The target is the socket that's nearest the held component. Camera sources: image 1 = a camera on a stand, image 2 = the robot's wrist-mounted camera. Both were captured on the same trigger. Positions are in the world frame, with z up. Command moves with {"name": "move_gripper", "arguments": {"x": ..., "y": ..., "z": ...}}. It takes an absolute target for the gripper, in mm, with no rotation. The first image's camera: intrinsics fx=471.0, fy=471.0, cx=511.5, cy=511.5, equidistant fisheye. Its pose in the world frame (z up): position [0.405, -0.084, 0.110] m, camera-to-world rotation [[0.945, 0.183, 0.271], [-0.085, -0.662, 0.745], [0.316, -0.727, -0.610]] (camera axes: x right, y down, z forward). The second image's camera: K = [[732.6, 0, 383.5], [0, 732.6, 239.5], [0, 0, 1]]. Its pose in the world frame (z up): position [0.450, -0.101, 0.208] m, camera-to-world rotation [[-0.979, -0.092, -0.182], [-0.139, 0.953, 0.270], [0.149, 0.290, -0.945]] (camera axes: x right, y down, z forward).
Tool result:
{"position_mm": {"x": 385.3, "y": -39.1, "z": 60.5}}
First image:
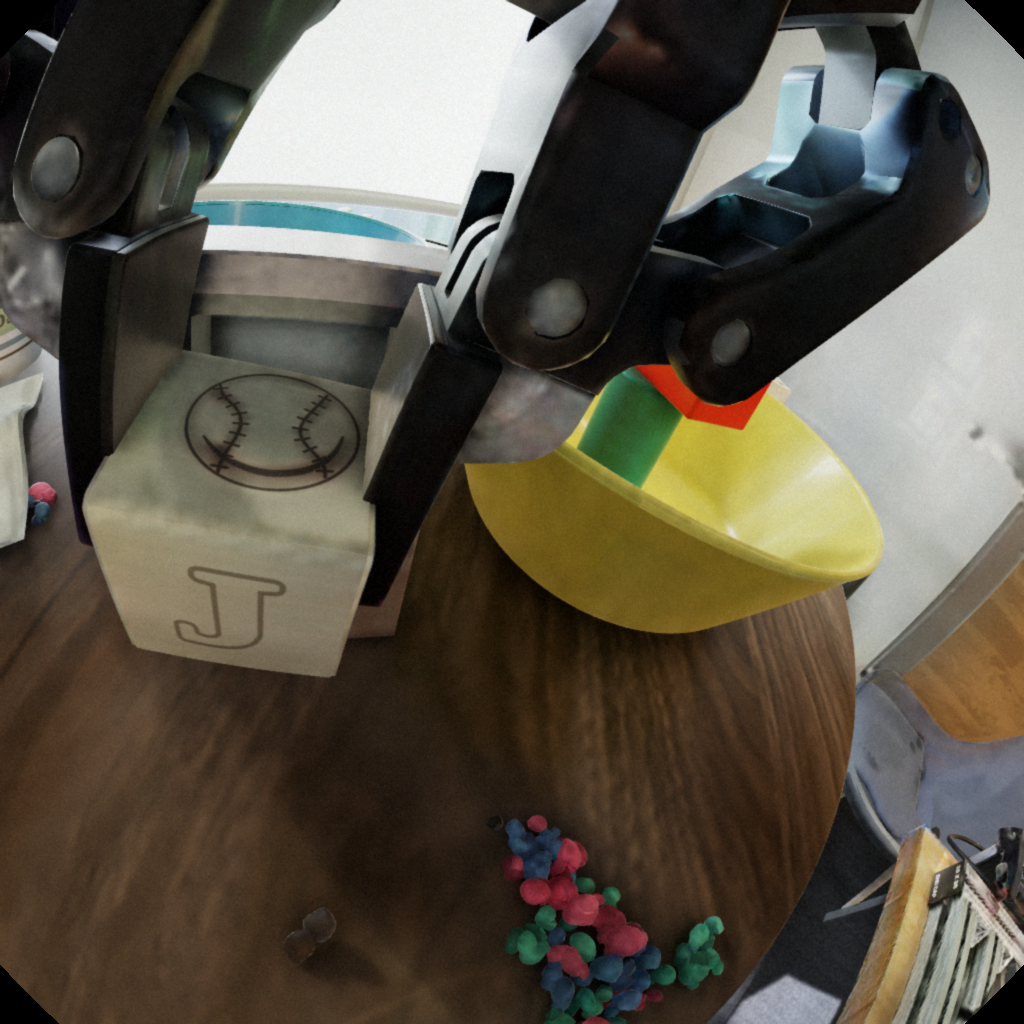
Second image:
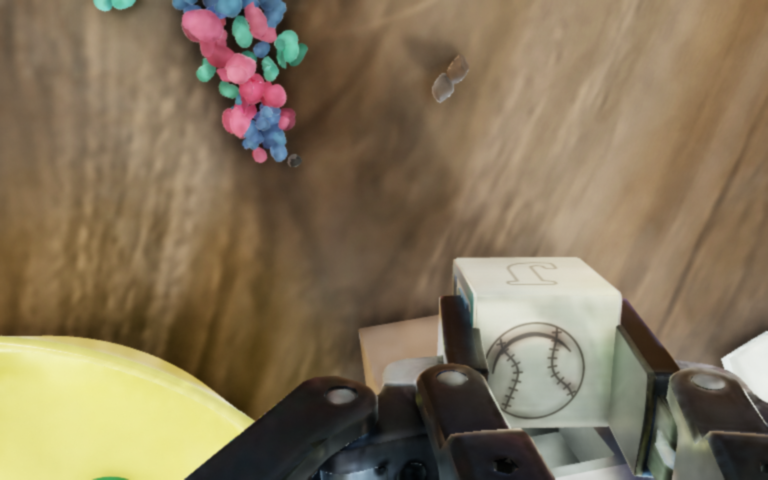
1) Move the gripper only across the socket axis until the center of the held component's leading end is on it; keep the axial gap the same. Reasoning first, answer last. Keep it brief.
Now at {"x": 385.3, "y": -39.1, "z": 60.5}
Move by {"x": 3.6, "y": 0.9, "z": 3.0}
x: 385.3 + 3.6 = 388.9
y: -39.1 + 0.9 = -38.2
z: 60.5 + 3.0 = 63.5
Answer: {"name": "move_gripper", "arguments": {"x": 388.9, "y": -38.2, "z": 63.5}}

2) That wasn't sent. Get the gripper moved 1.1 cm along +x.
{"name": "move_gripper", "arguments": {"x": 396.3, "y": -39.1, "z": 60.5}}
